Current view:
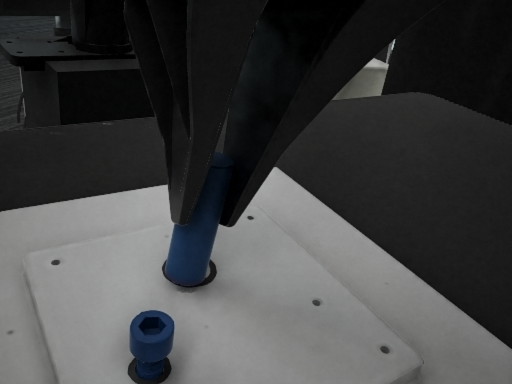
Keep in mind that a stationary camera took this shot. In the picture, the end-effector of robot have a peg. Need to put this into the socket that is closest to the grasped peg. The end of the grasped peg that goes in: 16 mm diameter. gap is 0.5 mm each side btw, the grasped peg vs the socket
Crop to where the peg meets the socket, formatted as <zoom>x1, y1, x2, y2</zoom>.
<zoom>70, 140, 310, 380</zoom>
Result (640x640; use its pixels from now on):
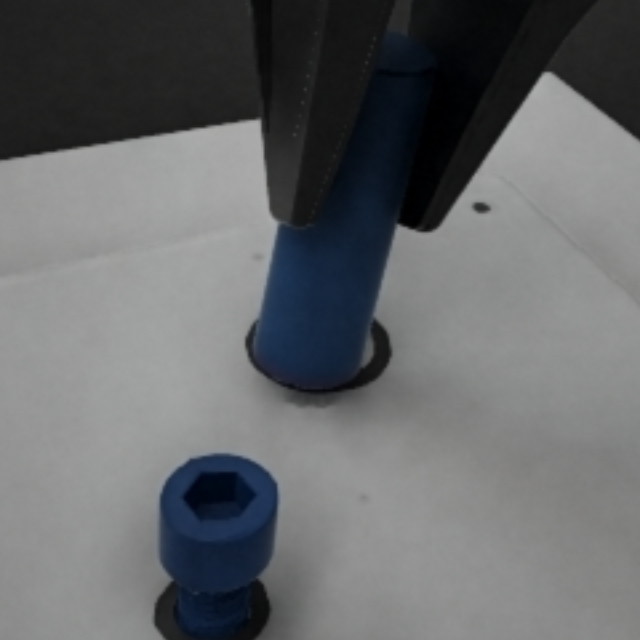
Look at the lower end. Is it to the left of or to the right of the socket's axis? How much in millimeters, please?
Left, 1.5 mm
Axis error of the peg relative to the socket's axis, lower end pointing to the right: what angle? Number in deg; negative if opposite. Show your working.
Lower end at (306, 357)
30 mm back along its center line: (347, 179)
If it were straight, that would be at (322, 185)
The difference has a component of 24.1 px to the right
At about 7.42 px/mm, that's 24.1 / 7.42 = 3.2 mm
Its back end leans asin(3.2 / 30) = 6° that way, so its lower end points to the left
Answer: -6
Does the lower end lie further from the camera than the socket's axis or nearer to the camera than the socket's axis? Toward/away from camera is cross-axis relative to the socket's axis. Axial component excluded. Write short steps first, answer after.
Lower end at (306, 357), socket at (318, 343)
Gap along the axis ≈ 2.0 mm
Pushed straight in, it lands at (305, 367)
Its miss has a component of 25.1 px nearer to the camera
Scale that way ≈ 4.4 px/mm
Offset = 25.1 / 4.4 = 5.7 mm
Answer: Nearer
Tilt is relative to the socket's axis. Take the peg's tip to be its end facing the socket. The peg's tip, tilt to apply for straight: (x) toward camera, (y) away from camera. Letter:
y
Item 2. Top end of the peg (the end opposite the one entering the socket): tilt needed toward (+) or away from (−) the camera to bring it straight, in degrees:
5°
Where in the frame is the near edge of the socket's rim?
(314, 381)
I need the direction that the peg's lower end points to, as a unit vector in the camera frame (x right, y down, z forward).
[-0.25, 0.88, 0.39]
